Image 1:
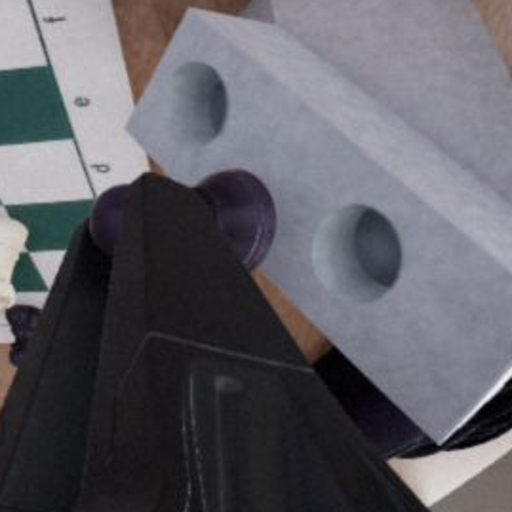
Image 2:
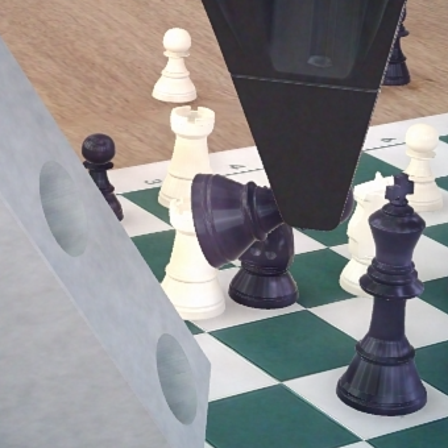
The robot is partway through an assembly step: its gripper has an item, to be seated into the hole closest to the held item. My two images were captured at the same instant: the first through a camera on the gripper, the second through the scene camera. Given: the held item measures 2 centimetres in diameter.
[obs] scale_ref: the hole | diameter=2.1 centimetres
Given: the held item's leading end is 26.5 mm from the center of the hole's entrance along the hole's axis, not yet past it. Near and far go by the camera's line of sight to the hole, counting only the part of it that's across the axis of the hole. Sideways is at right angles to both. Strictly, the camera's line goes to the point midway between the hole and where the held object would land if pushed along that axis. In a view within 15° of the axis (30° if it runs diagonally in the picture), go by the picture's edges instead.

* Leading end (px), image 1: (233,222)
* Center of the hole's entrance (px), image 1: (355,254)
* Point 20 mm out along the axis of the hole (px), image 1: (302,269)
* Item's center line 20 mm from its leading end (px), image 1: (153,222)
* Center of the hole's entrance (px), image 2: (63,208)
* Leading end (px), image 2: (206,221)
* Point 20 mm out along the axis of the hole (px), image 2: (149,181)
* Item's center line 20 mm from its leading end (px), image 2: (299,202)
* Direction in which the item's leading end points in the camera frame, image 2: [-0.93, 0.21, 0.30]
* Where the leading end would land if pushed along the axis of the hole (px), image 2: (94,255)
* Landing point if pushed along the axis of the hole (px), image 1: (310,211)

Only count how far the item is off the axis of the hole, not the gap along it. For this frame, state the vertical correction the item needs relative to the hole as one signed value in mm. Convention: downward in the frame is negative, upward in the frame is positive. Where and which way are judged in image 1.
-11 mm

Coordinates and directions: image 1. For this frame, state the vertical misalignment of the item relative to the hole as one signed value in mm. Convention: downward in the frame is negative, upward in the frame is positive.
+11 mm

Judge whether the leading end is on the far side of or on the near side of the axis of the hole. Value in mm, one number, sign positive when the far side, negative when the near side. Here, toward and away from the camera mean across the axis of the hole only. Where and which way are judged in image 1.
9

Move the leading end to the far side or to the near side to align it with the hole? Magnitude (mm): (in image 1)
9 mm to the near side

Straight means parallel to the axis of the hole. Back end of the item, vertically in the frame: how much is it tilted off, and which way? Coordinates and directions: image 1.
5°, up

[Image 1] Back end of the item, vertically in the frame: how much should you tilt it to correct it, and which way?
5°, down

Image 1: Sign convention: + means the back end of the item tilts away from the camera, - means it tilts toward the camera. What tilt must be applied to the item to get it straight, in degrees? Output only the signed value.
-2

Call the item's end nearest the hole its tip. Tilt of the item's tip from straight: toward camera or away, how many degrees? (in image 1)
Toward, 2°

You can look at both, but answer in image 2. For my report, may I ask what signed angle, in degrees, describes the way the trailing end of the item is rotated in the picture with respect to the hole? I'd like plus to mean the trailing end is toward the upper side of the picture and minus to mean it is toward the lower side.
-5°

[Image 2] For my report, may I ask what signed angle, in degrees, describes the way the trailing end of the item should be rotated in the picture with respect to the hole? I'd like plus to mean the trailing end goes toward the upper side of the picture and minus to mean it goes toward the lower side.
+5°
